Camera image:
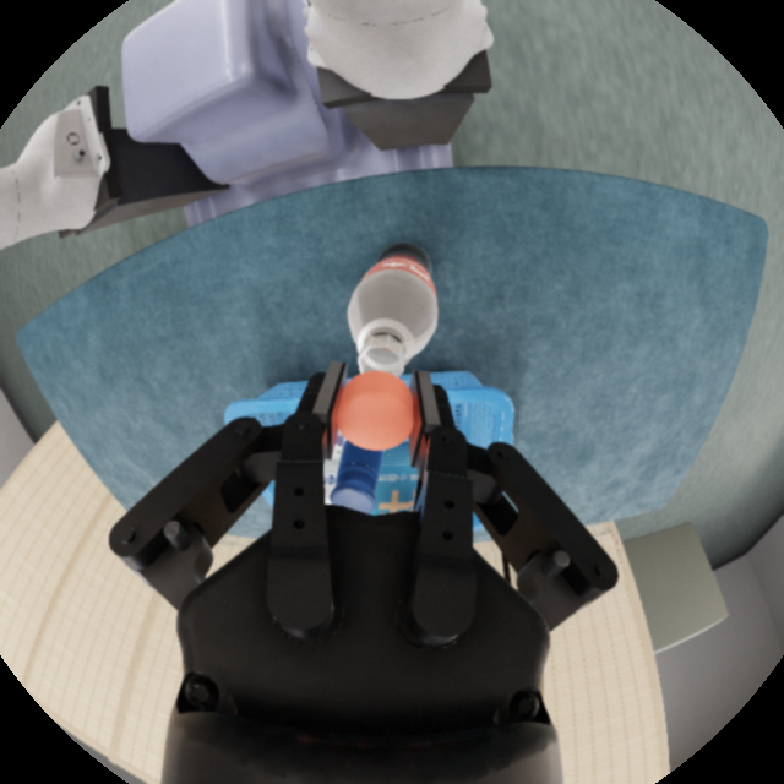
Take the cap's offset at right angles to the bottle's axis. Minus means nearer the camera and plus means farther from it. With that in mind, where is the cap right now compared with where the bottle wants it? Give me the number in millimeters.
-2 mm
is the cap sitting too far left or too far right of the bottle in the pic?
too far right
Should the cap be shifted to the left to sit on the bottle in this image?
Yes
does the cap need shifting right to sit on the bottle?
no
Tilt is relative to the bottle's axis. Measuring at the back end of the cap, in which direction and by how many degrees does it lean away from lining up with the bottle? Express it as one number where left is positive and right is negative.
-4°
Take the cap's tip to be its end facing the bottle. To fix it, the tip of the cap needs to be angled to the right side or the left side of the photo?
It needs to be angled to the right side.
